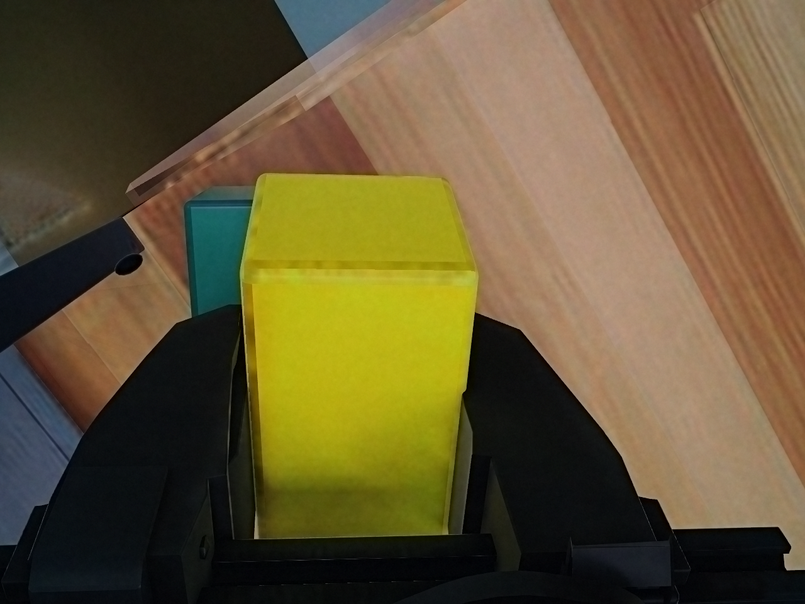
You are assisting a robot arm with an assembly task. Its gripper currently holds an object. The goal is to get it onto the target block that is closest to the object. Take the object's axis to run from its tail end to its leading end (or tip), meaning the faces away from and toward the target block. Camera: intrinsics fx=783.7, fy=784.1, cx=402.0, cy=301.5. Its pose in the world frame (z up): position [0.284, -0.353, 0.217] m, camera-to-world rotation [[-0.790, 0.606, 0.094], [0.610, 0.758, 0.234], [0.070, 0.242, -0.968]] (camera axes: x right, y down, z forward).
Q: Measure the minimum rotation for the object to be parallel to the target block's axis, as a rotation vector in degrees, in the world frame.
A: [14, -10, 0]

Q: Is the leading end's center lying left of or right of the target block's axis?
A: Right

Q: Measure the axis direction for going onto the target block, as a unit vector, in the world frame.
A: [0.00, 0.00, -1.00]

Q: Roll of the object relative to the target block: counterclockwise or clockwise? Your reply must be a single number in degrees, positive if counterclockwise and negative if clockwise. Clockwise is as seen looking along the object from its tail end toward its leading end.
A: -1.0

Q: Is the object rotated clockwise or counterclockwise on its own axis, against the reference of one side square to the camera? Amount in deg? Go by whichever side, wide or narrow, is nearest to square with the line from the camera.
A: Clockwise, 2.4 deg

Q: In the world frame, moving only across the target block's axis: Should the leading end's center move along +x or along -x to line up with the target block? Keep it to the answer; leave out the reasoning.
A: +x

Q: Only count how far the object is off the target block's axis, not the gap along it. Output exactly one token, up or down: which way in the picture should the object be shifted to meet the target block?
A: up

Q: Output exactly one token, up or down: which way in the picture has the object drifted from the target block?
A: down

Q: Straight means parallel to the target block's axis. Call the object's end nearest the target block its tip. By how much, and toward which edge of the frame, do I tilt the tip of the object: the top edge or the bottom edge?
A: 17.3° toward the bottom edge

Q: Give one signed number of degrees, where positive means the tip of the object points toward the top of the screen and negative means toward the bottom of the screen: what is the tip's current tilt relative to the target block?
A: 17.3
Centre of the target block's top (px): (261, 274)
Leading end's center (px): (351, 343)
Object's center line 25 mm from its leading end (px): (355, 446)
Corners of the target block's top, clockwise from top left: (181, 199), (334, 199), (336, 345), (190, 347)
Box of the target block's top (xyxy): [181, 199, 336, 347]
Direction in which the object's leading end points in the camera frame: [-0.07, -0.52, 0.85]

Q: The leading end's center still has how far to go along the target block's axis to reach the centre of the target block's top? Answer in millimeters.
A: Can't tell exactly when looking along the axis: about 22 to 39 mm. A side view would help.
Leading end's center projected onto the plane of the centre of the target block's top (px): (350, 301)
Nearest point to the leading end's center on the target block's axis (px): (242, 311)
